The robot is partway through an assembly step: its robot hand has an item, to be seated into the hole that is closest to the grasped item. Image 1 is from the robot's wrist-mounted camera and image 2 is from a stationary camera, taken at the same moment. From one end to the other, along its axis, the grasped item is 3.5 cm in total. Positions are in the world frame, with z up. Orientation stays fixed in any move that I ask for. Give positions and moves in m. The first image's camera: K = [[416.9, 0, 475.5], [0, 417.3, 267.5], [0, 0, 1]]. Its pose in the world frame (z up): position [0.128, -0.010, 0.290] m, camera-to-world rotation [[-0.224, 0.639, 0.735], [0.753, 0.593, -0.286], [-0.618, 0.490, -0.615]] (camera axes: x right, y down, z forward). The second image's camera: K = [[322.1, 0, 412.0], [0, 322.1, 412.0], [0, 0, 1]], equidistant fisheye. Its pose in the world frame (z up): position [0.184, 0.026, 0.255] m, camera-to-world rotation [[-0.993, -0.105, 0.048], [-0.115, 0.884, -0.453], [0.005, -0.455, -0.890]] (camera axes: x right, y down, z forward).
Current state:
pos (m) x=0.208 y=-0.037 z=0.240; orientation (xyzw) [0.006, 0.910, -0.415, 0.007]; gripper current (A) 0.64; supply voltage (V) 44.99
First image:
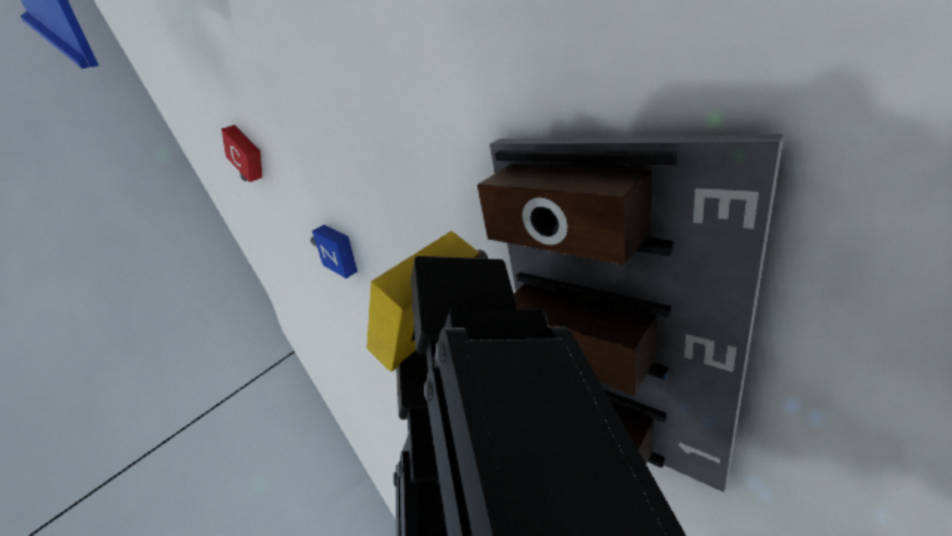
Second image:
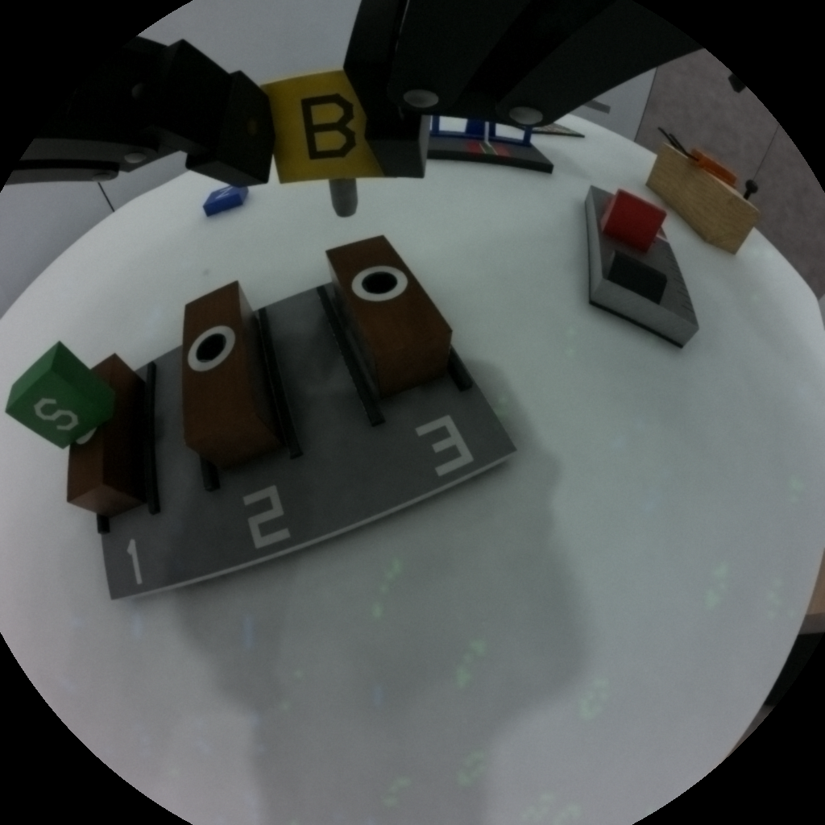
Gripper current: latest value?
0.64 A
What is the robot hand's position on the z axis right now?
0.240
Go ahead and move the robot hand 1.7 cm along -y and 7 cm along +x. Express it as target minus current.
x=0.070 y=-0.017 z=0.000
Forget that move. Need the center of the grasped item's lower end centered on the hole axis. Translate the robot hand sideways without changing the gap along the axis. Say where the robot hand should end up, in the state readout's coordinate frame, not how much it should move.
x=0.200 y=-0.031 z=0.240
